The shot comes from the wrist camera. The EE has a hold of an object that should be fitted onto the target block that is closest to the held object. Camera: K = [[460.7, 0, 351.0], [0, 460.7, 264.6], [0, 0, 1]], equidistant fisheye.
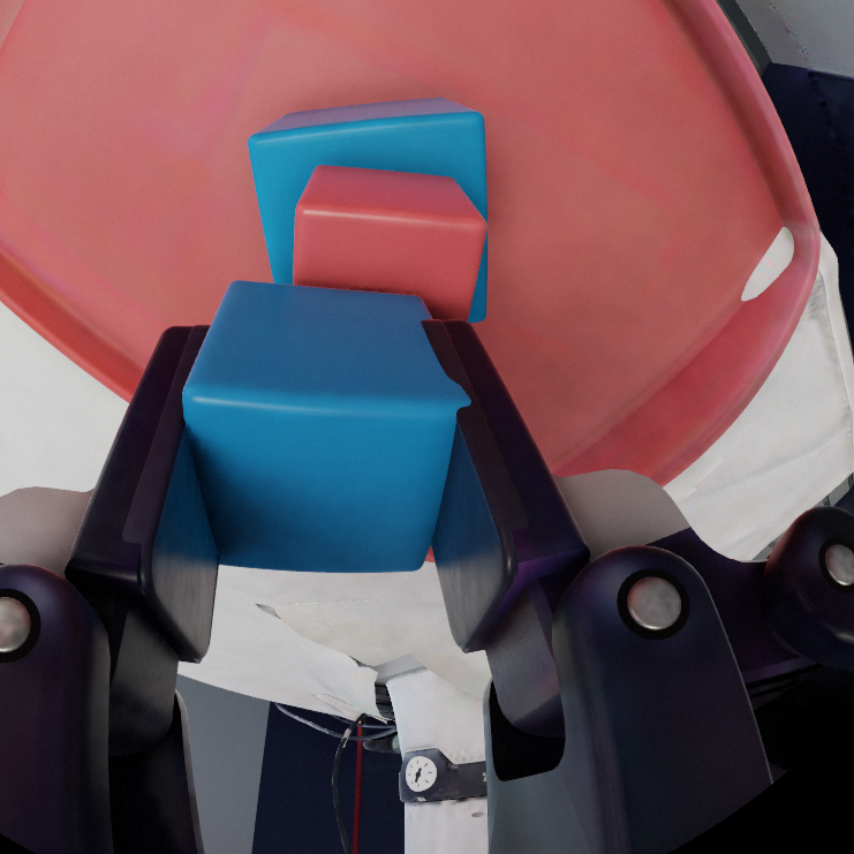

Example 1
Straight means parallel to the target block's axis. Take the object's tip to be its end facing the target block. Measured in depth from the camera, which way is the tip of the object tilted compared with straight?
Away from the camera
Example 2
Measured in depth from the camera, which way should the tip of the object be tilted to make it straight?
Toward the camera
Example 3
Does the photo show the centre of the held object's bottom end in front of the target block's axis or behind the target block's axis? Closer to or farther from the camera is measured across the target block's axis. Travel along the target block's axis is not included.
Behind
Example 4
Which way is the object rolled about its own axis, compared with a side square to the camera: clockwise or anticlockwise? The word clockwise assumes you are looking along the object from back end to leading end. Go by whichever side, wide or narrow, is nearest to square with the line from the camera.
Clockwise
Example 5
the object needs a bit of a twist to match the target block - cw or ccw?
ccw
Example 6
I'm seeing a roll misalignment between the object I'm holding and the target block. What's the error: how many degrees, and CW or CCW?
2° CW
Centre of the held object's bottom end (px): (318, 368)
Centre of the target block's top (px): (383, 300)
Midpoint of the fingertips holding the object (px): (319, 383)
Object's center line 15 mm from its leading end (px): (320, 428)
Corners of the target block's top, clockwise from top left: (294, 203), (491, 222), (456, 378), (290, 366)
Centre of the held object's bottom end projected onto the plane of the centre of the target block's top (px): (321, 352)
